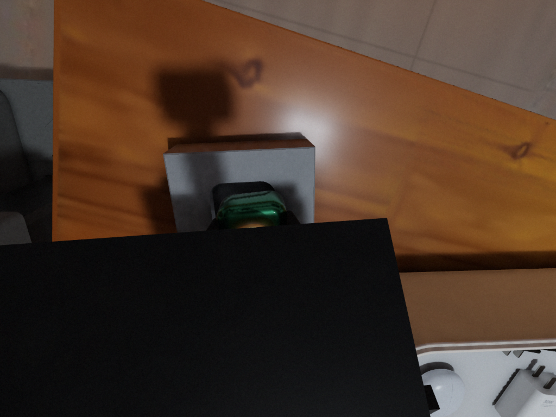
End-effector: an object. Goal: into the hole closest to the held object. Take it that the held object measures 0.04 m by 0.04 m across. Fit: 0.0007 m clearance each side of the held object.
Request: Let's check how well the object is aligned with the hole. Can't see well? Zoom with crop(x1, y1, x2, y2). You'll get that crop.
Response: crop(160, 140, 330, 310)
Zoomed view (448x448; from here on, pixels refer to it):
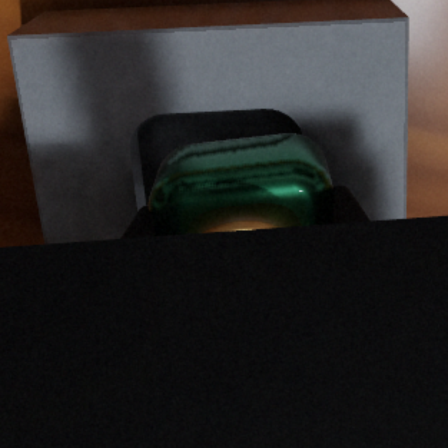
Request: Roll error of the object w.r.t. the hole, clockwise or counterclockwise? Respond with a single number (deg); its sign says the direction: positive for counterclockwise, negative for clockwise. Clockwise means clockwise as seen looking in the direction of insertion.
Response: 4
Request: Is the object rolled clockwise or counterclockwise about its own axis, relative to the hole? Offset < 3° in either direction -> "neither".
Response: Counterclockwise
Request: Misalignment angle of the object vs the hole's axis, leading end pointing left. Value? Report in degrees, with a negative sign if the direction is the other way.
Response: 0
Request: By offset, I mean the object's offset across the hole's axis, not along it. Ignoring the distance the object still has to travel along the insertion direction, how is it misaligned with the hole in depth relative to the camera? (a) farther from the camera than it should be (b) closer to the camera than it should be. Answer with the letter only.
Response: a
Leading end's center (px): (248, 212)
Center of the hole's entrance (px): (221, 192)
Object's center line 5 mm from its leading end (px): (248, 221)
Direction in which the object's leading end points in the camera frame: [-0.07, -0.37, 0.93]
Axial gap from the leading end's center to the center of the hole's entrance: 2.3 mm
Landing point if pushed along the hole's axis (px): (248, 208)
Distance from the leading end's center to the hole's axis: 8.0 mm
